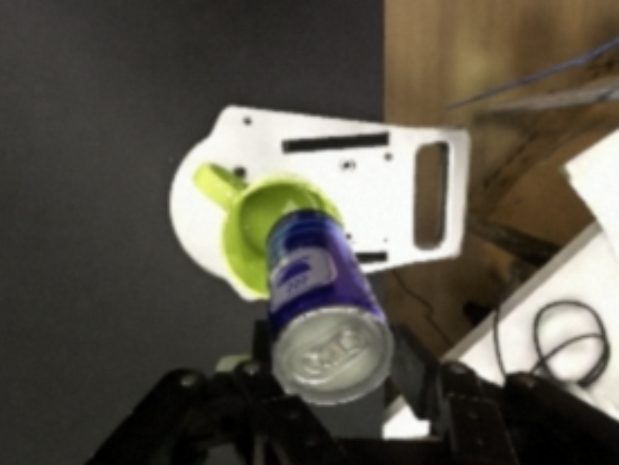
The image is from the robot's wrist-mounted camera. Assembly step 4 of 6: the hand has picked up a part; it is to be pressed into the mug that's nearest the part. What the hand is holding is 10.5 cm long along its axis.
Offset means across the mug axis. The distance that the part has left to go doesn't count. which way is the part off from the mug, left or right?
right

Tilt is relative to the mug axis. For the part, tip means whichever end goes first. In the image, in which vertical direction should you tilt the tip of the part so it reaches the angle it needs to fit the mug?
Down

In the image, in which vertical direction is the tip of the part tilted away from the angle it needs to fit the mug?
Up

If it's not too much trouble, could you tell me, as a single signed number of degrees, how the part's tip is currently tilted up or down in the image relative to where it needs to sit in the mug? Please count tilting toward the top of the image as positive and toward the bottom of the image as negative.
+11.6°

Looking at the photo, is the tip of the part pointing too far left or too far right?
It's pointing too far left.
